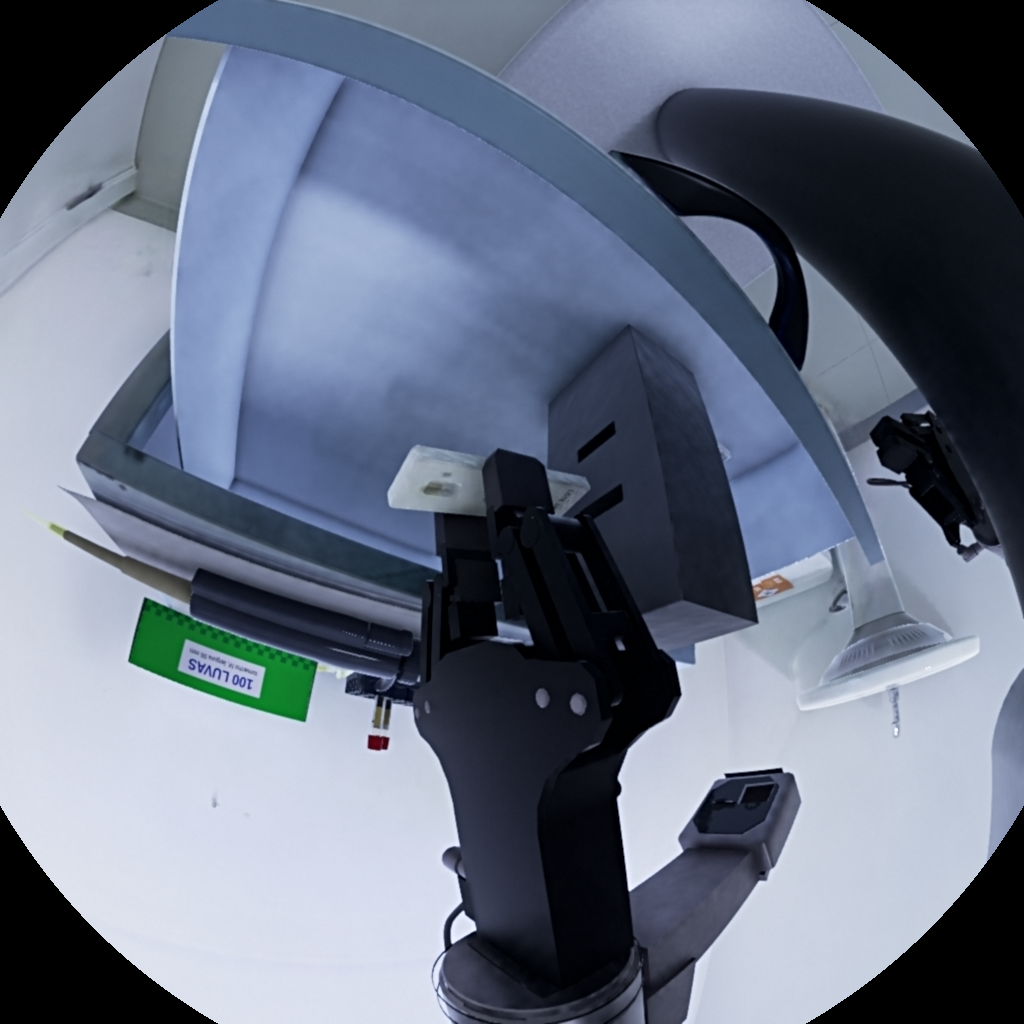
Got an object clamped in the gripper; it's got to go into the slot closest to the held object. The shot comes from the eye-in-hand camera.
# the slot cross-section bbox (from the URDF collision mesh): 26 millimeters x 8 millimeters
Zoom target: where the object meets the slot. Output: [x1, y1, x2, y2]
[330, 320, 630, 620]
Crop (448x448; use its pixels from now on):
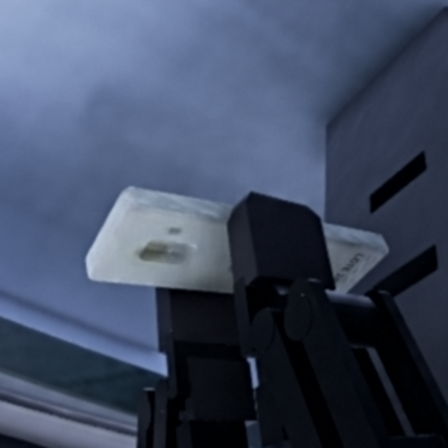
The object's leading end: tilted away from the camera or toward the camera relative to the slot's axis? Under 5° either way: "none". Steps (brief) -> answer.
If it were straight, the object would be seen about 59° from end-on
It's seen about 45° from end-on
Its tail end leans 59 - 45 = 14° toward the camera, so its leading end points away from the camera
Answer: away
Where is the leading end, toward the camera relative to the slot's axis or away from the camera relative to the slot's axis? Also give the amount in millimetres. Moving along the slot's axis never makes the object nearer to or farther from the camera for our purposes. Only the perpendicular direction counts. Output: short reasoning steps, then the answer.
Leading end at (359, 269), slot at (403, 278)
Gap along the axis ≈ 14.2 mm
Pushed straight in, it lands at (401, 287)
Its miss has a component of 1.8 px toward the camera
Scale that way ≈ 2.16 px/mm
Offset = 1.8 / 2.16 = 0.8 mm
Answer: 0.8 mm toward
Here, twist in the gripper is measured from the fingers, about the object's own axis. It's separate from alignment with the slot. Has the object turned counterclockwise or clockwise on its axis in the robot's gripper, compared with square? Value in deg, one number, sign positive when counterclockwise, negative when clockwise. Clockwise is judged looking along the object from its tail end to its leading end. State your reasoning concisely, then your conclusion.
Across its leading end, its midline runs from (355, 261) to (363, 277)
Square in the fingers, that would run from (357, 260) to (362, 278)
So it's rolled about 10° counterclockwise
Answer: 10
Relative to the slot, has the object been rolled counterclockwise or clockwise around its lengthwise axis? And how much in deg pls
11° counterclockwise
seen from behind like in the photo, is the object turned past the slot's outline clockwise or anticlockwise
anticlockwise
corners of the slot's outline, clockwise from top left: (372, 286), (435, 243), (438, 269), (373, 310)
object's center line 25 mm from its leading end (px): (282, 258)
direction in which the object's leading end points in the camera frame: [0.79, 0.08, 0.60]
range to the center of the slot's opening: 16.4 cm
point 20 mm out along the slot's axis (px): (344, 251)
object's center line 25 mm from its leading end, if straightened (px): (276, 234)
